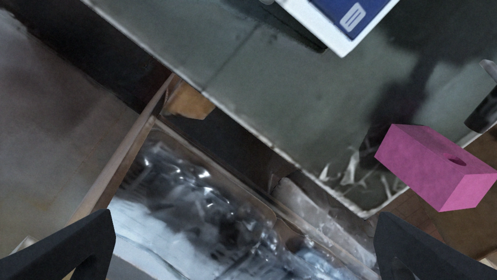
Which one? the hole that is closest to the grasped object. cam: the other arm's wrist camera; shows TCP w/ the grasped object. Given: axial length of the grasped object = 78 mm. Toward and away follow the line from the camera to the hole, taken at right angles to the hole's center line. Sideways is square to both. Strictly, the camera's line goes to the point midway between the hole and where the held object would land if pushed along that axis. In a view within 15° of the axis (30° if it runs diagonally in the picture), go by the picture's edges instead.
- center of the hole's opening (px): [454, 159]
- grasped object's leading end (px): [473, 127]
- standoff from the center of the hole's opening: 0.0298 m
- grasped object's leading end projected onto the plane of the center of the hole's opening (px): [452, 158]
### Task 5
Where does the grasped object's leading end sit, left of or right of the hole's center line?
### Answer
left
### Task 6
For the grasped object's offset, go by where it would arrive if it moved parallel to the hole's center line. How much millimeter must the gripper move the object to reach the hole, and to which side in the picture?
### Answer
1.6 mm to the right
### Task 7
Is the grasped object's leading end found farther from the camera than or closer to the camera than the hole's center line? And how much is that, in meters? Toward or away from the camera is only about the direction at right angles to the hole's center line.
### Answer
Can't tell exactly from this view: probably between 0.0090 m closer and 0.0030 m farther. I'd look again from closer, or from another side.
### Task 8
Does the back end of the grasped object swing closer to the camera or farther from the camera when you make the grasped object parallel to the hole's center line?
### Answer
farther
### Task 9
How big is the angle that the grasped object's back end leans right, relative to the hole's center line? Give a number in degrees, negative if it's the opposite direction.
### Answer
8
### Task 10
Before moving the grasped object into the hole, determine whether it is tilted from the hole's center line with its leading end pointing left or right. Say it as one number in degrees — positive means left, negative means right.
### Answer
8
